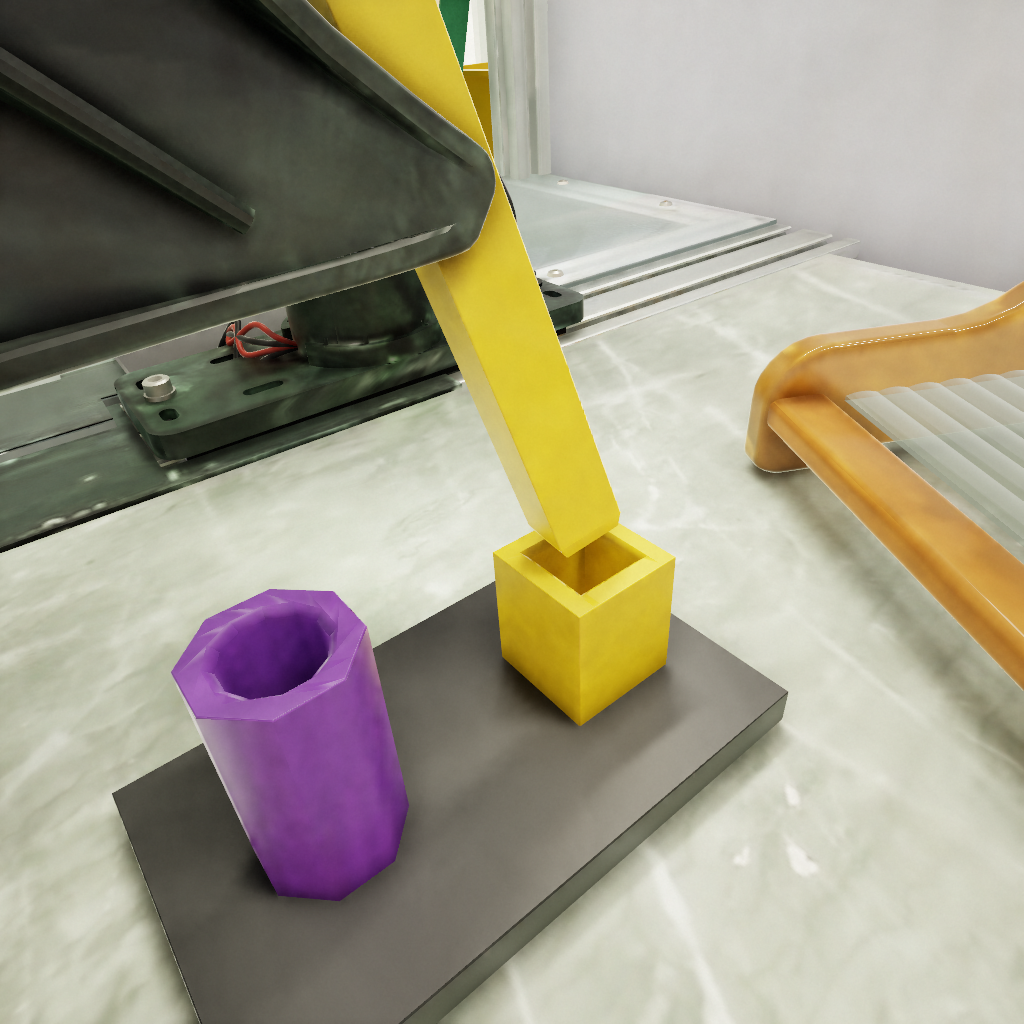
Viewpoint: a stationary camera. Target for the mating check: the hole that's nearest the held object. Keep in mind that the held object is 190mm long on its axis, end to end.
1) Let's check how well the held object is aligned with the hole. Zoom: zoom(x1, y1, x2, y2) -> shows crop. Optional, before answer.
zoom(370, 260, 750, 640)
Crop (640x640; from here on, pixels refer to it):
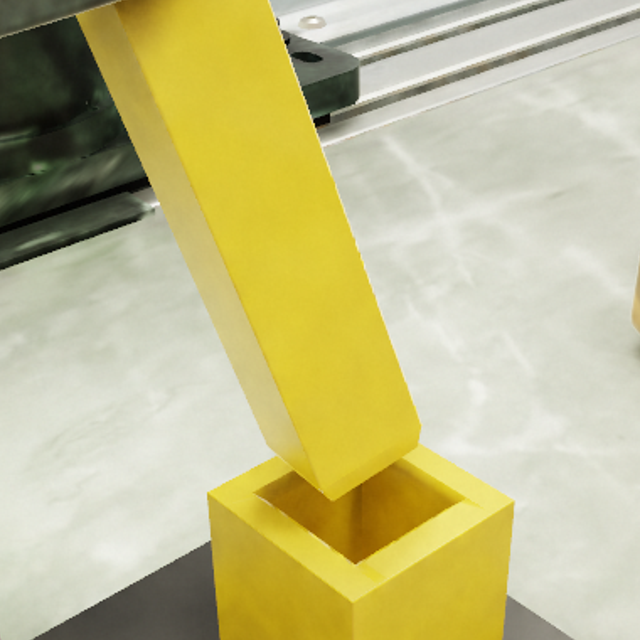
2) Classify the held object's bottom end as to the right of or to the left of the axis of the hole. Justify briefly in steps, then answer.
Leading end at [350, 455], hole at [358, 495]
Gap along the axis ≈ 4.5 mm
Pushed straight in, it lands at [350, 485]
Its miss has a component of 7.7 px to the left
Scale that way ≈ 8.44 px/mm
Offset = 7.7 / 8.44 = 0.9 mm
So: Left
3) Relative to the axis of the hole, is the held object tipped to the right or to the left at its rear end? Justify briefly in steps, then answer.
Leading end at [350, 455]
50 mm back along its center line: [189, 57]
If it were straight, that would be at [348, 30]
The difference has a component of 160.0 px to the left
At about 10.42 px/mm, that's 160.0 / 10.42 = 15.4 mm
Its rear end leans asin(15.4 / 50) = 18° that way, so its leading end points to the right
So: Left
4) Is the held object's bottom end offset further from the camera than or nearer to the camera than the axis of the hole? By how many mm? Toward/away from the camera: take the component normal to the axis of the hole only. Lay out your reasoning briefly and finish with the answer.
Leading end at [350, 455], hole at [358, 495]
Gap along the axis ≈ 4.5 mm
Pushed straight in, it lands at [350, 485]
Its miss has a component of 9.4 px further from the camera
Scale that way ≈ 5.22 px/mm
Offset = 9.4 / 5.22 = 1.8 mm
So: Further, 1.8 mm
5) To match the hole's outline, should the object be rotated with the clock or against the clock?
against
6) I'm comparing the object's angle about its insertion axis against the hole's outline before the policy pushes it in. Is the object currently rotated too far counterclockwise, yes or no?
No.
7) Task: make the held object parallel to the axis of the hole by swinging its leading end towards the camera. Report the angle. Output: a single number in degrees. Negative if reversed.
-1
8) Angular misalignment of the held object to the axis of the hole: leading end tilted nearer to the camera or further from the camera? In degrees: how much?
Nearer, 1 degree
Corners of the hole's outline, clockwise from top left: [258, 492], [361, 436], [461, 498], [354, 562]
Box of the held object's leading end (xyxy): [280, 409, 425, 506]
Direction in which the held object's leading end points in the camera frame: [0.36, 0.79, 0.50]
